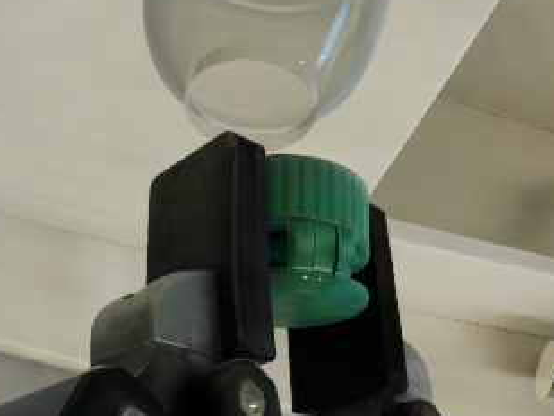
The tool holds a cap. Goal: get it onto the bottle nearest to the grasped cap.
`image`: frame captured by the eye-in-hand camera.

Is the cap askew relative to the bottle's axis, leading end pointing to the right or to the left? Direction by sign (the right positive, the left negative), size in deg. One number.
-4

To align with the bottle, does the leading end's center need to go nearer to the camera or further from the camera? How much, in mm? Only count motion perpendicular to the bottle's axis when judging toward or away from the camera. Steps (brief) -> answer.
Leading end at (284, 194), bottle at (252, 92)
Gap along the axis ≈ 14.1 mm
Pushed straight on, it lands at (289, 135)
Its miss has a component of 39.1 px further from the camera
Scale that way ≈ 3.75 px/mm
Offset = 39.1 / 3.75 = 10.4 mm
Answer: Nearer, 10.4 mm

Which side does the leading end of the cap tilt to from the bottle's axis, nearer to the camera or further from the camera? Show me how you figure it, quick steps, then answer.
If it were straight, the cap would be seen about 52° from end-on
It's seen about 64° from end-on
Its tail end leans 64 - 52 = 12° further from the camera, so its leading end points nearer to the camera
Answer: Nearer
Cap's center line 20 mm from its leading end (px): (282, 302)
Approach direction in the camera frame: [0.09, -0.75, 0.66]
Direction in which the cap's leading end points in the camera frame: [0.02, -0.87, 0.50]
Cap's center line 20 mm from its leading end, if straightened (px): (275, 292)
